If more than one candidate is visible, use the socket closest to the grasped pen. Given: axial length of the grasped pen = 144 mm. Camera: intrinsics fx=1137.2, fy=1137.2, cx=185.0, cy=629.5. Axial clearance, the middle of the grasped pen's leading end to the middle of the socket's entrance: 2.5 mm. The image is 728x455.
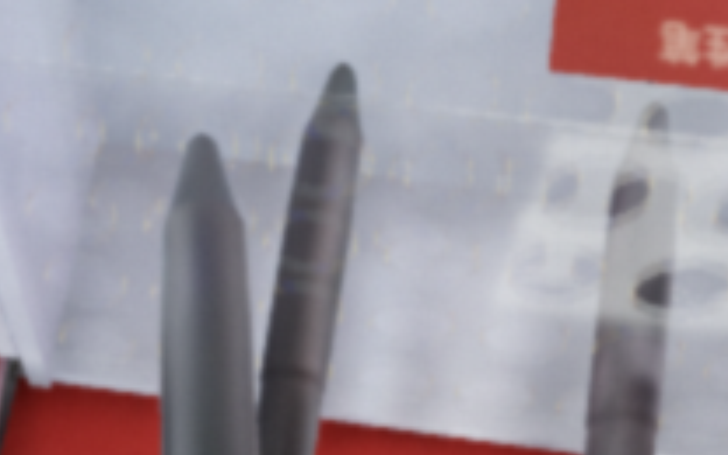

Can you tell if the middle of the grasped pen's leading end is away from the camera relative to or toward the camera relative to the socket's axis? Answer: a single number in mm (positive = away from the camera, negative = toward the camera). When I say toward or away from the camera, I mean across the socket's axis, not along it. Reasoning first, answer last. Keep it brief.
Leading end at (201, 139), socket at (185, 150)
Gap along the axis ≈ 2.5 mm
Pushed straight in, it lands at (204, 123)
Its miss has a component of 30.9 px toward the camera
Scale that way ≈ 5.46 px/mm
Offset = 30.9 / 5.46 = 5.7 mm
Answer: -5.7
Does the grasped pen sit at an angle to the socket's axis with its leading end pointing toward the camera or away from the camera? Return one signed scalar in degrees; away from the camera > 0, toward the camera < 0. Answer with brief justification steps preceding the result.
If it were straight, the grasped pen would be seen about 51° from end-on
It's seen about 49° from end-on
Its rear end leans 51 - 49 = 2° toward the camera, so its leading end points away from the camera
Answer: 2
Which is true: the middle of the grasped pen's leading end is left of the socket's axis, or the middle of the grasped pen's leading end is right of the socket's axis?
right
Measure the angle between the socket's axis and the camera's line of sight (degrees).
52°
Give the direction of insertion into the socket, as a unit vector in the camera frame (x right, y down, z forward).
[0.16, -0.95, 0.28]
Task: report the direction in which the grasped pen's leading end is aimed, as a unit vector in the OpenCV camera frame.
[-0.02, -0.95, 0.31]
